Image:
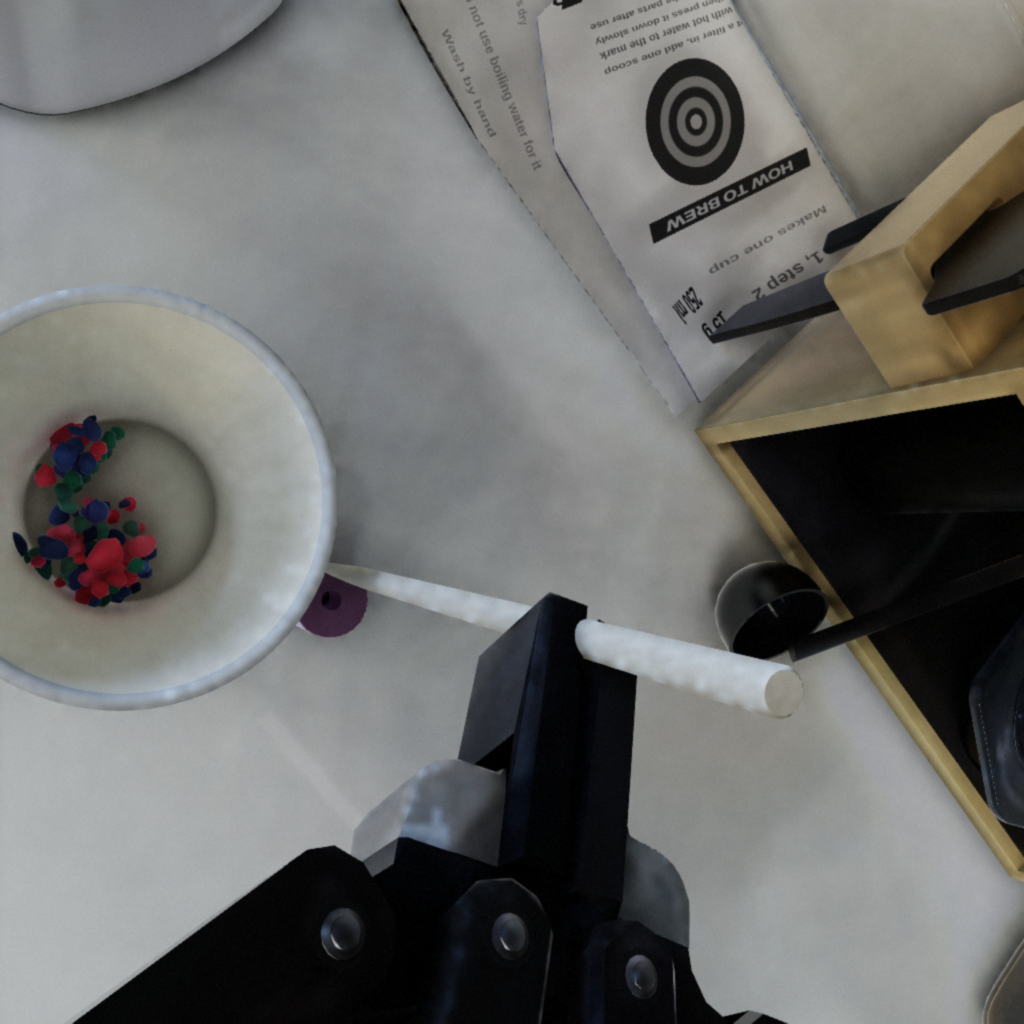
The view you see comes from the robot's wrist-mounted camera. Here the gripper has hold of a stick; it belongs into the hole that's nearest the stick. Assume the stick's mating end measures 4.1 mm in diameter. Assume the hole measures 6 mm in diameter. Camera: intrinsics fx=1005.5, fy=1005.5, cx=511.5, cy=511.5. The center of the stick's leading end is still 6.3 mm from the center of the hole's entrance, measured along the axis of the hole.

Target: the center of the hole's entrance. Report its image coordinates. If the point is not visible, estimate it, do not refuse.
(331, 600)
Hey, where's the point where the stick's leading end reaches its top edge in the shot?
(329, 562)
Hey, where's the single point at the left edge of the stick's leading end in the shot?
(323, 568)
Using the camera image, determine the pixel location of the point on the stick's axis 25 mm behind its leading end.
(347, 573)
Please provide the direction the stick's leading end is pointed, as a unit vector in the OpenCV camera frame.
[-0.37, 0.00, 0.93]
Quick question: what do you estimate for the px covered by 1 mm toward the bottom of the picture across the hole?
3.3
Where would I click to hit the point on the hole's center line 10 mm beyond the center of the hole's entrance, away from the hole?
(338, 602)
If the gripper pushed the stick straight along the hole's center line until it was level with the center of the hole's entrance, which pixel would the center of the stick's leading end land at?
(324, 567)
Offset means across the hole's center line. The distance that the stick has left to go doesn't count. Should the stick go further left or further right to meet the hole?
right
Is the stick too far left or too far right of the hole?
left
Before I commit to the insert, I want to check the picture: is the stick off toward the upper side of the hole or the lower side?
It's off toward the upper side in the picture.
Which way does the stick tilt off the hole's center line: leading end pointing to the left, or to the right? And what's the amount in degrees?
0°
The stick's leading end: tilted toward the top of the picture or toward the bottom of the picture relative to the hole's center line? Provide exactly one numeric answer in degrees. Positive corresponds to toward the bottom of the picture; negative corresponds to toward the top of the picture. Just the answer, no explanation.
-1
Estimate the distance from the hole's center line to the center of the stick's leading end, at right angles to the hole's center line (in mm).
10.1
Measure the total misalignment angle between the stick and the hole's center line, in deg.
1
